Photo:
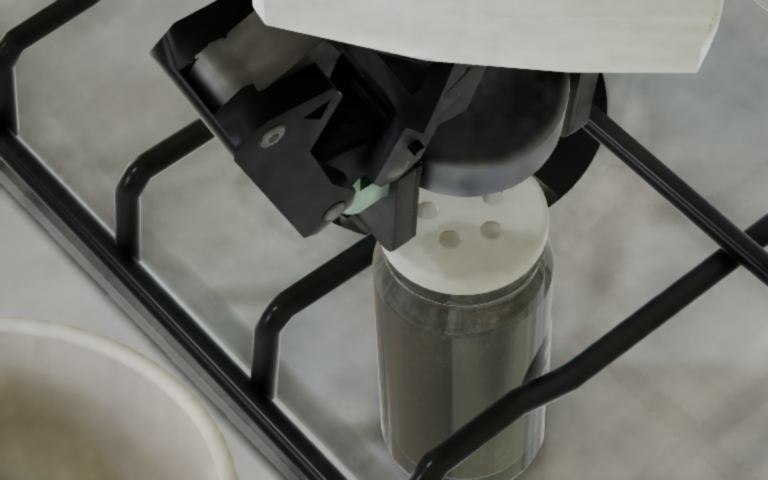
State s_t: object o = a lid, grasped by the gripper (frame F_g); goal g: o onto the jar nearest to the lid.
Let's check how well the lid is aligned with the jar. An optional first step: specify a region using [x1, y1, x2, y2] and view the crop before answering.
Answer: [240, 0, 680, 440]
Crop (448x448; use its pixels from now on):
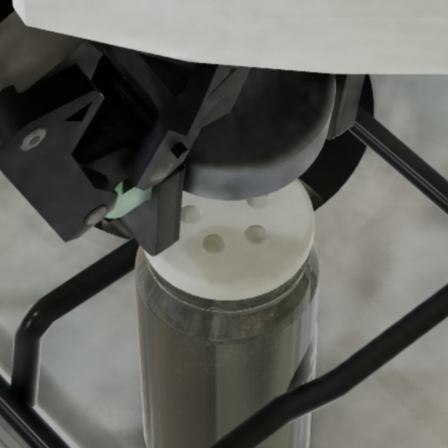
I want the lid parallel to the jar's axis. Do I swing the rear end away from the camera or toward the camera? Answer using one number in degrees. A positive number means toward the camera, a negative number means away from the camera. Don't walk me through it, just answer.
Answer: -9
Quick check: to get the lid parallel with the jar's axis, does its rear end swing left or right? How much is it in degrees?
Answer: Left, 4°
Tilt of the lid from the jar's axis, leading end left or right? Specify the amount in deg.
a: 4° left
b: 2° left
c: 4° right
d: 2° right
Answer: a
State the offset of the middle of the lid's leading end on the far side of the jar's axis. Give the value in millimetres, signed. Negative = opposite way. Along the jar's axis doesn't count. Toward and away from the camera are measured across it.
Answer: 0.3
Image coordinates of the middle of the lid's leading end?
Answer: (226, 111)
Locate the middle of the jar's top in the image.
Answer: (226, 215)
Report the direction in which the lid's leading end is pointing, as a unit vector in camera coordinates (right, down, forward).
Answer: [-0.04, 0.45, 0.89]
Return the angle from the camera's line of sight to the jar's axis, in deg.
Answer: 37°
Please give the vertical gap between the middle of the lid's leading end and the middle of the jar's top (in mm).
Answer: 36.5 mm
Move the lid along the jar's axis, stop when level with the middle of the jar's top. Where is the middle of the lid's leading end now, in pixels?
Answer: (227, 214)
